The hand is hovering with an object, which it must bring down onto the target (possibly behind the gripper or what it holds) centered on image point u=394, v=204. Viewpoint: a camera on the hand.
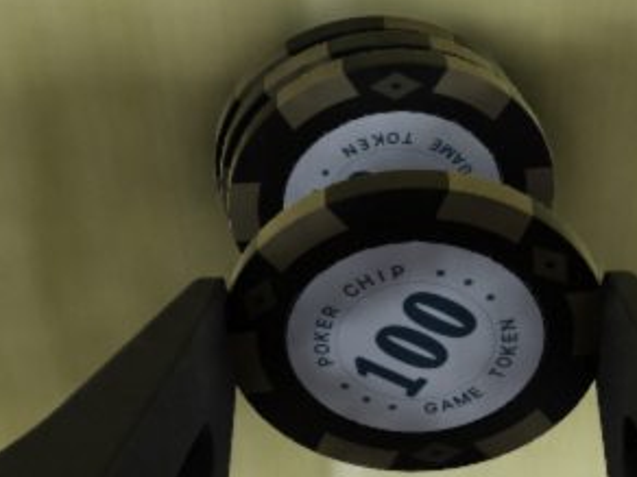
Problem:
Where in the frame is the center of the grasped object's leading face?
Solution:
(414, 321)
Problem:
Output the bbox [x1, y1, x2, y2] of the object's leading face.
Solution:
[225, 167, 603, 449]
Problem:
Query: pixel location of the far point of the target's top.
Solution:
(414, 323)
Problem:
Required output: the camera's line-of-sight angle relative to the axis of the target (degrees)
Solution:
38 degrees
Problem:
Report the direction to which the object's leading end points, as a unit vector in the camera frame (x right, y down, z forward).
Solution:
[-0.01, -0.53, 0.85]
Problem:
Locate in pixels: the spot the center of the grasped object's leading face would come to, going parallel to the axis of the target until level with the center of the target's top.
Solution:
(394, 206)
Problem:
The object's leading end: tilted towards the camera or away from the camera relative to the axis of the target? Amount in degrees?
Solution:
away, 2 degrees
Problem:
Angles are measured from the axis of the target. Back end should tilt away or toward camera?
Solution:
away
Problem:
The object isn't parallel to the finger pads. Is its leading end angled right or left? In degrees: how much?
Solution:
0 degrees
